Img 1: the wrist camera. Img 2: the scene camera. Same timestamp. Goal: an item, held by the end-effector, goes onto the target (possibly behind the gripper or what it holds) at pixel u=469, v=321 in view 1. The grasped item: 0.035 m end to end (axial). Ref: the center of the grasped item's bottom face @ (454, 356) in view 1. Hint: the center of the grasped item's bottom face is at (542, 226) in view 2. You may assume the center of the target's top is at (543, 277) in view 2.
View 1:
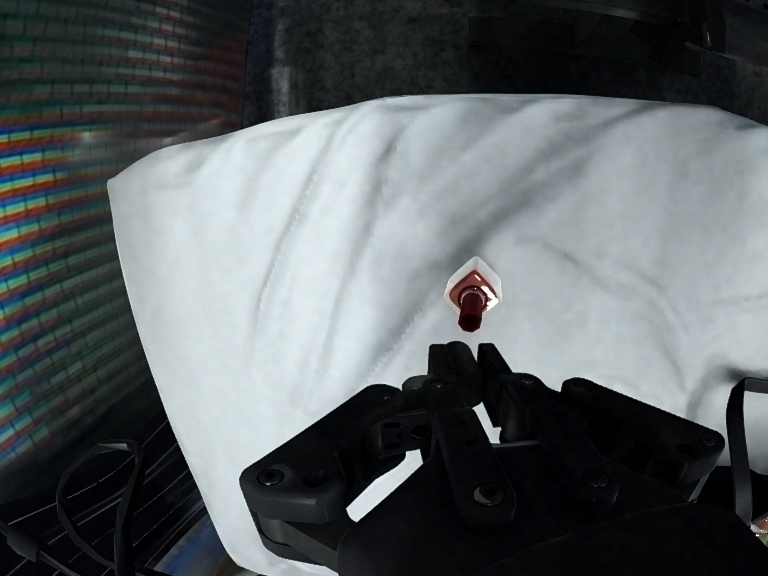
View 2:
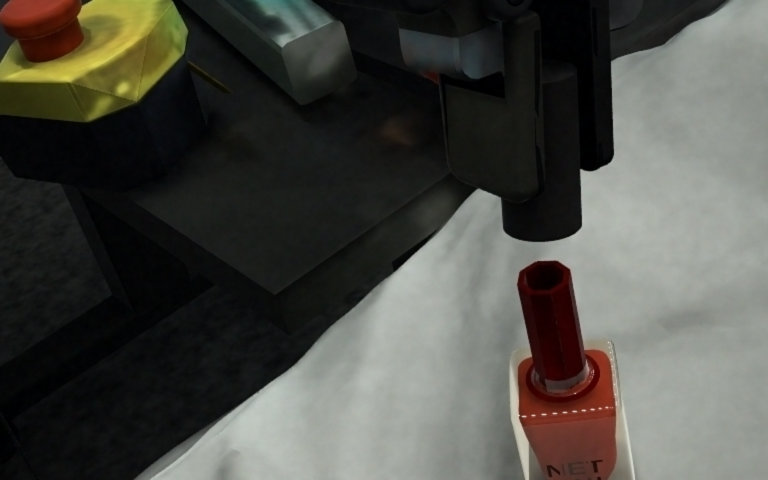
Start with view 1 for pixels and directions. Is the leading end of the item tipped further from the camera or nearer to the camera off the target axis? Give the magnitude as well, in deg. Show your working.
Leading end at (454, 356)
30 mm back along its center line: (466, 386)
If it were straight, that would be at (447, 391)
The difference has a component of 6.9 px nearer to the camera
At about 1.98 px/mm, that's 6.9 / 1.98 = 3.5 mm
Its tail end leans asin(3.5 / 30) = 7° that way, so its leading end points further from the camera
Answer: 7° further
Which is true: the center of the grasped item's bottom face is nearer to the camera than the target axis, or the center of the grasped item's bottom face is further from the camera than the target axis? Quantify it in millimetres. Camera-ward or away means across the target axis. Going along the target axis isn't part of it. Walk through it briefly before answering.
View 1: leading end at (454, 356), target at (469, 321)
View 2: leading end at (542, 226), target at (543, 277)
Let g be the gap along the axis, d the offset away from view 1's camera, and s the offset to the right in view 1
s ≈ -4.5 mm
In view 1 it looks 17.6 mm out along the axis: 0.42 g + 0.91 d + 0.02 s = 17.6
In view 2 it looks 10.7 mm out along the axis: 0.77 g - 0.52 d + 0.37 s = 10.7
Solving: g = 22.3 mm, d = 9.2 mm
Answer: 9.2 mm further
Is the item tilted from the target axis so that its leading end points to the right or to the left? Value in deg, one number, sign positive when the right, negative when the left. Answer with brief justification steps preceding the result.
Leading end at (454, 356)
30 mm back along its center line: (466, 386)
If it were straight, that would be at (447, 391)
The difference has a component of 17.1 px to the right
At about 2.41 px/mm, that's 17.1 / 2.41 = 7.1 mm
Its tail end leans asin(7.1 / 30) = 14° that way, so its leading end points to the left
Answer: -14
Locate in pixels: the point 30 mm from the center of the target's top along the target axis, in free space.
(465, 349)
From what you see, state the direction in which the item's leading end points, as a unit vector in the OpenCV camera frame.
[0.01, -0.25, 0.97]
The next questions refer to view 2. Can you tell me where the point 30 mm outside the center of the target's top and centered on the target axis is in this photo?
(523, 172)
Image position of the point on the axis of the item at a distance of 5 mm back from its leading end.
(541, 204)
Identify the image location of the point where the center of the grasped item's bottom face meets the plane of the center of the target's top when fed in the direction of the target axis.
(556, 304)
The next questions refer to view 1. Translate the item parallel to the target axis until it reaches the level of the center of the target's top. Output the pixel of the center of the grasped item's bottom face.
(458, 336)
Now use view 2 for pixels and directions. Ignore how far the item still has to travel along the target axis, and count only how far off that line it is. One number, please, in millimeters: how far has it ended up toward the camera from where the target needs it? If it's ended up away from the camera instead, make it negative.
+10.2 mm
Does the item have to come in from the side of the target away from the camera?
No
